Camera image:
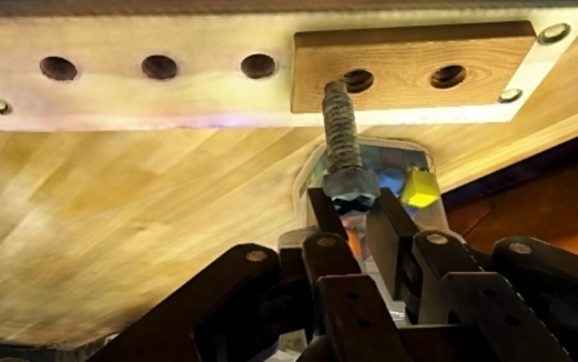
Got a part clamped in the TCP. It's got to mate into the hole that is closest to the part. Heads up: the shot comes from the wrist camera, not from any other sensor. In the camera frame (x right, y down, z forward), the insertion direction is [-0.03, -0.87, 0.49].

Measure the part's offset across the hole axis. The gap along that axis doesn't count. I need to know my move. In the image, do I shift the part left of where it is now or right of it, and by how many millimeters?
Right of it, 8.3 mm

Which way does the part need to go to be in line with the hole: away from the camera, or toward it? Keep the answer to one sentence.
It needs to go away from the camera.

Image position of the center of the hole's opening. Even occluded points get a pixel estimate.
[356, 82]

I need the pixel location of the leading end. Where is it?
[334, 86]

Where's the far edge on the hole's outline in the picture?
[357, 92]

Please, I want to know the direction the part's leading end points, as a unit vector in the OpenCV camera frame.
[-0.01, -0.87, 0.49]

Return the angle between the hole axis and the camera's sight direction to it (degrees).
51°

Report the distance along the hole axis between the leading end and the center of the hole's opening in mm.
6.1 mm

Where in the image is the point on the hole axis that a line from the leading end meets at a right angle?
[358, 94]

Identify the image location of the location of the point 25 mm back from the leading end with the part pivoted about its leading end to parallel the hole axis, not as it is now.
[342, 141]

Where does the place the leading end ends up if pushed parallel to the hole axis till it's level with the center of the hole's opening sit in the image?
[332, 74]
